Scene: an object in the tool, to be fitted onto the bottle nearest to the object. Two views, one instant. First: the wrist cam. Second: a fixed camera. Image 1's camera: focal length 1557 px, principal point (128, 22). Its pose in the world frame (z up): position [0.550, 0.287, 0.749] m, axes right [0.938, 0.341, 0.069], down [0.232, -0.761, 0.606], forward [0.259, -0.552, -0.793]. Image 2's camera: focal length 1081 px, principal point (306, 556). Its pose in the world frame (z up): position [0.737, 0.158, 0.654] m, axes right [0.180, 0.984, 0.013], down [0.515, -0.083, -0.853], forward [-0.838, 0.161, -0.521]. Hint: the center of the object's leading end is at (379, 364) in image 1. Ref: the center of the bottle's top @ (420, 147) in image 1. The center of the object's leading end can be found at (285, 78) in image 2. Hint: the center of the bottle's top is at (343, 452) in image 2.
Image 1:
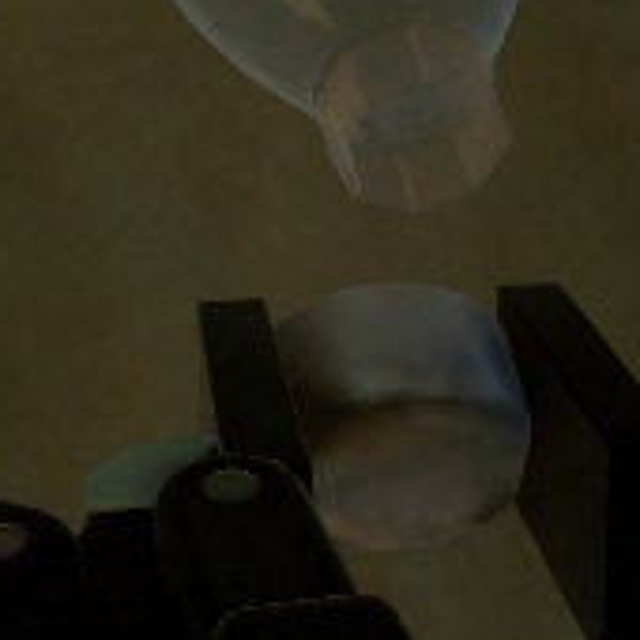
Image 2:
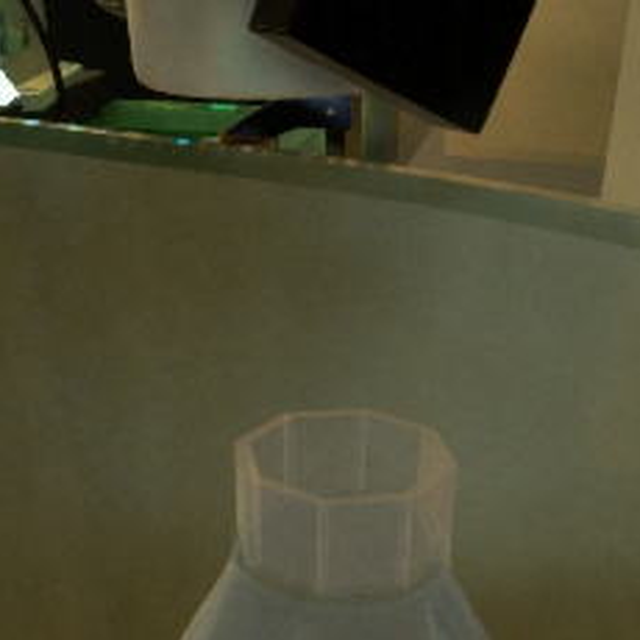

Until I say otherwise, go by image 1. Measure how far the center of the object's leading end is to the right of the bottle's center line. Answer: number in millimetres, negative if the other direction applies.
-11.5

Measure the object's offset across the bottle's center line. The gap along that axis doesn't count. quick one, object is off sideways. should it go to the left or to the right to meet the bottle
to the right

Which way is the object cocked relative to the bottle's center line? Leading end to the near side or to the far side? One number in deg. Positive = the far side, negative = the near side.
-1

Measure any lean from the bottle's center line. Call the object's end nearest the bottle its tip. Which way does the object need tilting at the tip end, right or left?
Left

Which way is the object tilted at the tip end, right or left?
Right
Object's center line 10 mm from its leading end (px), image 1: (395, 442)
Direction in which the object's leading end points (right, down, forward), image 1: [-0.04, -0.63, 0.78]
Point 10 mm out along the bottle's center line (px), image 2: (346, 360)
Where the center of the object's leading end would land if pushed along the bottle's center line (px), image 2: (284, 411)
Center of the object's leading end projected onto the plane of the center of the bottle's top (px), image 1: (325, 153)
